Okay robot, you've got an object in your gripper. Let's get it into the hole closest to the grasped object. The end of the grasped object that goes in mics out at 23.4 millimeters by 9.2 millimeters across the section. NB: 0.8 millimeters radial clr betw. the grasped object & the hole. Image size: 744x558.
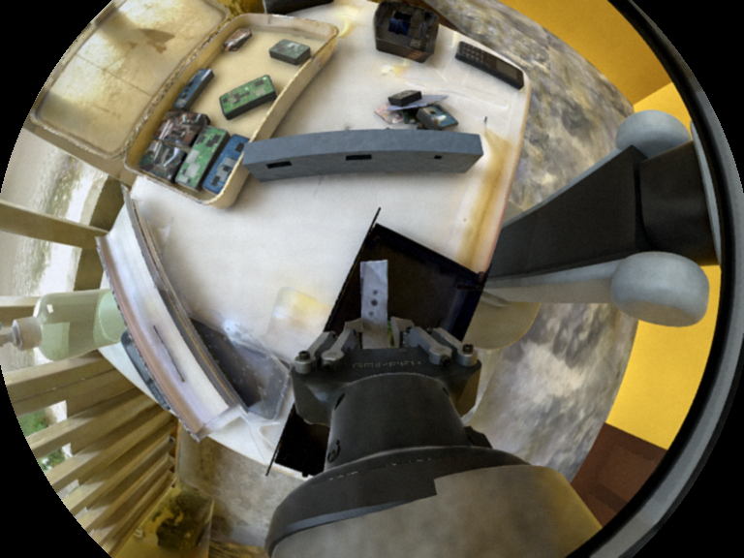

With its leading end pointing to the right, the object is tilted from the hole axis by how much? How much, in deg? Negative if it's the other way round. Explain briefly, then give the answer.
Leading end at [374, 260]
50 mm back along its center line: [376, 318]
If it were straight, that would be at [377, 319]
The difference has a component of 0.9 px to the left
At about 1.16 px/mm, that's 0.9 / 1.16 = 0.8 mm
Its back end leans asin(0.8 / 50) = 1° that way, so its leading end points to the right
So: 1
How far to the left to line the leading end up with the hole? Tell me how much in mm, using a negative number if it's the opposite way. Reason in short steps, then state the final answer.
Leading end at [374, 260], hole at [358, 157]
Gap along the axis ≈ 100.1 mm
Pushed straight in, it lands at [367, 153]
Its miss has a component of 9.1 px to the right
Scale that way ≈ 1.07 px/mm
Offset = 9.1 / 1.07 = 8.5 mm
So: 8.5
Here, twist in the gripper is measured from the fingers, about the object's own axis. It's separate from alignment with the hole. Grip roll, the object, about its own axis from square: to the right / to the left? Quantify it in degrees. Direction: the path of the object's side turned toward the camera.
1 degree right
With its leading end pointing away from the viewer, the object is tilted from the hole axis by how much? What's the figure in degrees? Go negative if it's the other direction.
-6
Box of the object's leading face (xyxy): [360, 260, 387, 261]
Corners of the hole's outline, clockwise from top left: [345, 155], [372, 154], [371, 159], [345, 160]
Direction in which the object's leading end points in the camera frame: [-0.04, -0.99, -0.09]
